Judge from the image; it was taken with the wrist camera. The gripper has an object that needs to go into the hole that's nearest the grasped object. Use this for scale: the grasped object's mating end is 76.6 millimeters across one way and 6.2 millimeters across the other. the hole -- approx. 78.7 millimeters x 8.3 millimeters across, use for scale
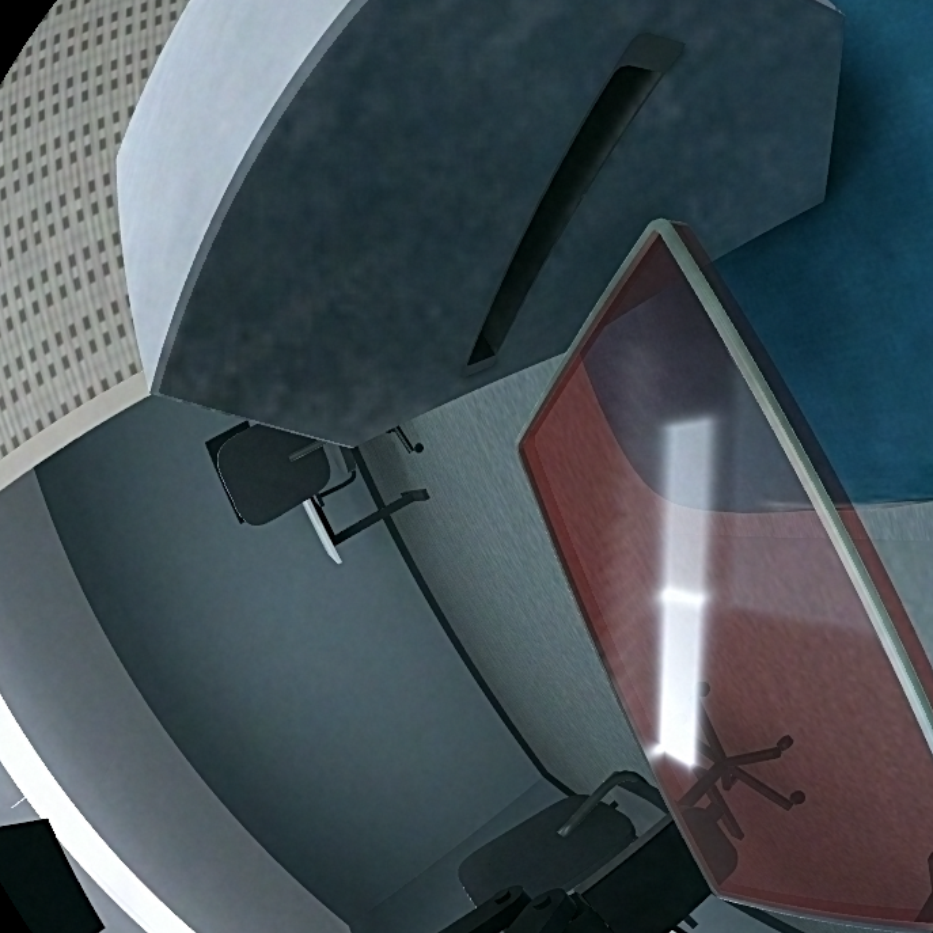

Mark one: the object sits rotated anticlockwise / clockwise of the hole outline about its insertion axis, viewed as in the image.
clockwise

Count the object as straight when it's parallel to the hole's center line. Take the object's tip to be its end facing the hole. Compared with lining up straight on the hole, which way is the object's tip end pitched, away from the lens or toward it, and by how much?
Away from the lens, 14°

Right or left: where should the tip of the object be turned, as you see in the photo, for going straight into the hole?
left

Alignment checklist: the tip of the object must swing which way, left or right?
left

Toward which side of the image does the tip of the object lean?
Right

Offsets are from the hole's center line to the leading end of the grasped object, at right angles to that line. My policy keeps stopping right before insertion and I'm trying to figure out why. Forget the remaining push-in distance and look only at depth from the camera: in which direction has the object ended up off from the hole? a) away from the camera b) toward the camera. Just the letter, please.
a
